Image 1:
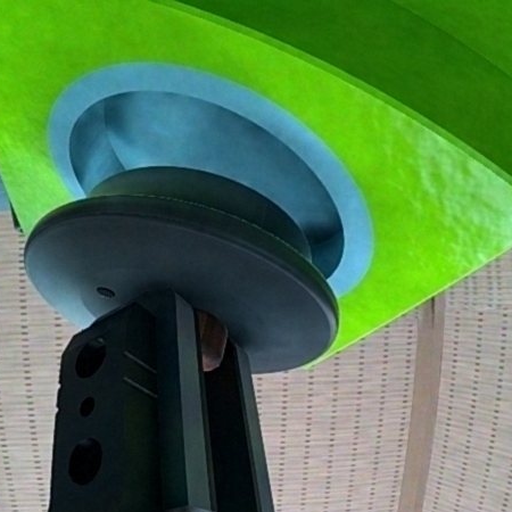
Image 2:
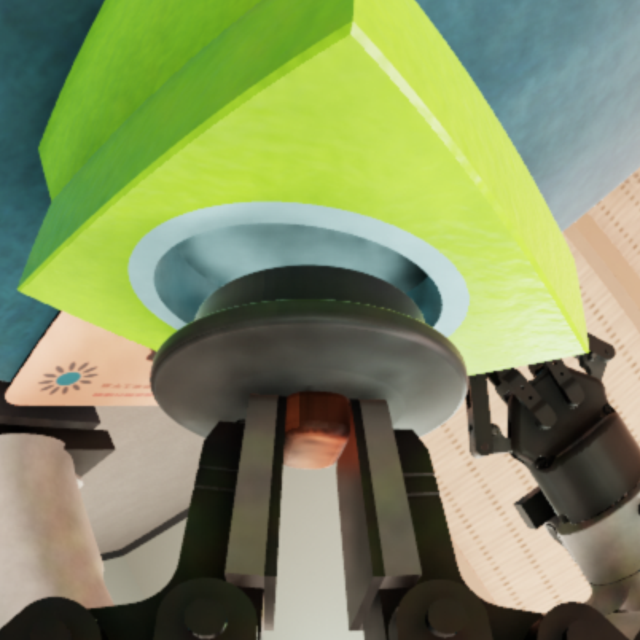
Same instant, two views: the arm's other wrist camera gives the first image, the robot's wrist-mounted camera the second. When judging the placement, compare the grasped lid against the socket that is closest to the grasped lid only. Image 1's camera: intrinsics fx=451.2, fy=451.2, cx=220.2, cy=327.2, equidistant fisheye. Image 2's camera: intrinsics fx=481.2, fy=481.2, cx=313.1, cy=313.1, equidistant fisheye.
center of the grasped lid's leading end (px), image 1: (193, 248)
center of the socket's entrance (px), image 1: (196, 211)
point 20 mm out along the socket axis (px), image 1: (154, 290)
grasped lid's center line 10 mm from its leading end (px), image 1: (181, 289)
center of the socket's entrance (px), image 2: (295, 308)
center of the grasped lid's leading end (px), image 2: (309, 339)
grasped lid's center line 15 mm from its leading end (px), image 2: (308, 404)
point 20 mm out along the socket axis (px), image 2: (285, 397)
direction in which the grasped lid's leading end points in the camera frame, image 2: [0.01, -0.82, 0.58]
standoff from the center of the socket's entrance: 7.0 mm
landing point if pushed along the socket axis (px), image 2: (312, 310)
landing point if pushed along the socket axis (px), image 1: (206, 222)
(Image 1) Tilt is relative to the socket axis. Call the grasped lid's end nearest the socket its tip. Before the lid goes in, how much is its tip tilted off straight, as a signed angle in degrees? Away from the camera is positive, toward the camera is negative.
+6°
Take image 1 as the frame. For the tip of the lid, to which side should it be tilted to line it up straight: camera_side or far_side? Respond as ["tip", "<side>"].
["tip", "camera_side"]
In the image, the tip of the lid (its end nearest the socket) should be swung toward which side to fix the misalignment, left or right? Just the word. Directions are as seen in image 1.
right
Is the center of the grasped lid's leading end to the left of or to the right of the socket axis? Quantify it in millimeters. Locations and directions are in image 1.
3.0 mm right
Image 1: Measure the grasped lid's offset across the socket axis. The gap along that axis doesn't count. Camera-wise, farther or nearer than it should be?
Farther
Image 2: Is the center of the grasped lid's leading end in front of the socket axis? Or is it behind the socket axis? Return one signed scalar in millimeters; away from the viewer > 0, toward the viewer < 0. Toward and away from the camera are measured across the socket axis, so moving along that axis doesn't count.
-0.3
